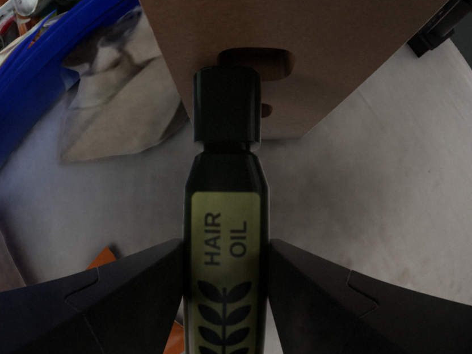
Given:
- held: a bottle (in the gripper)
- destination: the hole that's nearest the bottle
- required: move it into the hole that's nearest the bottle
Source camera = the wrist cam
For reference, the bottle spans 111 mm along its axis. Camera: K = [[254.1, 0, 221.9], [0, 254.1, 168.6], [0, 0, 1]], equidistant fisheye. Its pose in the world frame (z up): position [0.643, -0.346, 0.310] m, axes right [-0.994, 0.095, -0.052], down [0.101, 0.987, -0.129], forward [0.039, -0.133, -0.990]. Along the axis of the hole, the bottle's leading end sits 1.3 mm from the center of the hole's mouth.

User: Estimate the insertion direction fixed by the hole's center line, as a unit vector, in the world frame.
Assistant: [-0.10, -1.00, 0.00]

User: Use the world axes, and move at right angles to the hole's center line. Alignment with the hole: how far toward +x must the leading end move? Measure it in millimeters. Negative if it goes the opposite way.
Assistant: -9

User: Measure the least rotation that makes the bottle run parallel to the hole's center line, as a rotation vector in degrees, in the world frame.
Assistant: [1, 0, 0]

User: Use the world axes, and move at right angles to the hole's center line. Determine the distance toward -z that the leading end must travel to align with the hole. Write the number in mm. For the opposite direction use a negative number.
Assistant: -6

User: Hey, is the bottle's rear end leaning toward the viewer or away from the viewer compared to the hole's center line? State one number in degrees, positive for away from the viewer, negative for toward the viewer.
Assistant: 0

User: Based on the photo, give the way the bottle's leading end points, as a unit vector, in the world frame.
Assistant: [-0.11, -0.99, 0.01]

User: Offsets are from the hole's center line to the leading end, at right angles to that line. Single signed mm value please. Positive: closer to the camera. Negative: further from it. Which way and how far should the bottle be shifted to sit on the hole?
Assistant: 5

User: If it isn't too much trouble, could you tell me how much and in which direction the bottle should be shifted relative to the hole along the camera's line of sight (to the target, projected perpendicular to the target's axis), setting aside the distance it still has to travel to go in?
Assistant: 5 mm toward the camera

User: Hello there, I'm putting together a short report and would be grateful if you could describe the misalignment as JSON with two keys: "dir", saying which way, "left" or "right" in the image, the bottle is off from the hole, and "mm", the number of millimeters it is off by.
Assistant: {"dir": "left", "mm": 9}

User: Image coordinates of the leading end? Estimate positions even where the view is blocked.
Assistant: (227, 77)

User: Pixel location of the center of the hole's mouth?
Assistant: (255, 66)

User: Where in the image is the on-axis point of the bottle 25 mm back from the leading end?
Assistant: (227, 147)

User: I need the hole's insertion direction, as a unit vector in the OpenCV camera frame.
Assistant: [0.00, -0.99, 0.13]

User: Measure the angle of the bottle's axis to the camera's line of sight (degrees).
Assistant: 62

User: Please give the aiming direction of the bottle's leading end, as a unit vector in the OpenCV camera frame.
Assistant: [0.01, -0.99, 0.12]

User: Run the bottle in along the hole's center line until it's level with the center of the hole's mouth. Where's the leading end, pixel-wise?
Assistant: (227, 74)

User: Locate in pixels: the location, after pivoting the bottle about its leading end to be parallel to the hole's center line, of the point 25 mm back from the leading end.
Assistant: (227, 147)
